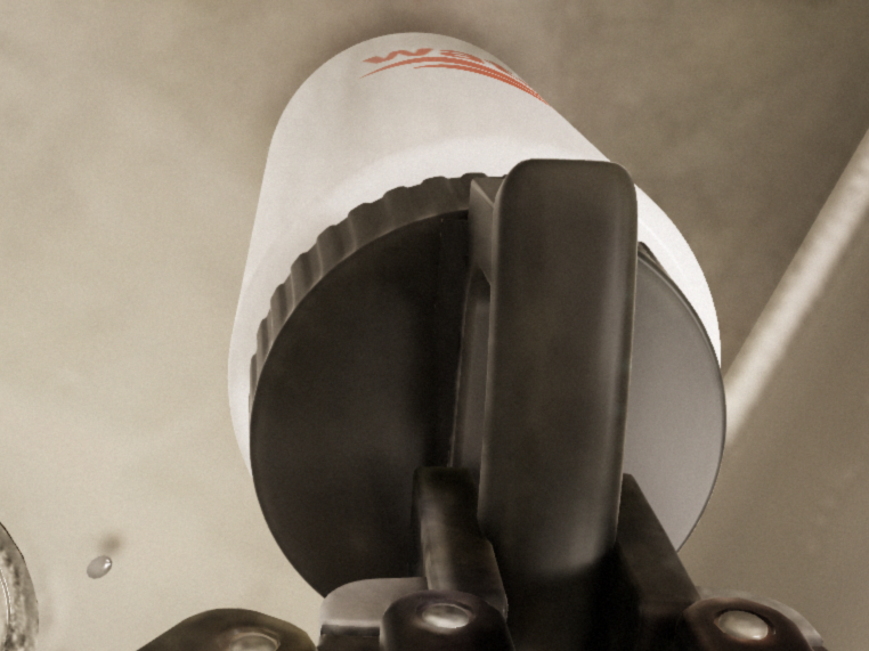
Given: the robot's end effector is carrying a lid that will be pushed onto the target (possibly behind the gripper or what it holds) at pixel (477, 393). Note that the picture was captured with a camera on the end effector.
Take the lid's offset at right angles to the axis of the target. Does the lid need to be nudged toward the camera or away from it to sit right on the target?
Away from it
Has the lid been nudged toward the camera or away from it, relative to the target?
Toward it
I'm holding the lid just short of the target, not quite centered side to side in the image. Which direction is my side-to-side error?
Leftward.
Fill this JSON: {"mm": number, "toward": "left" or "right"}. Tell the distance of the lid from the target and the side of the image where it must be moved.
{"mm": 0.9, "toward": "right"}
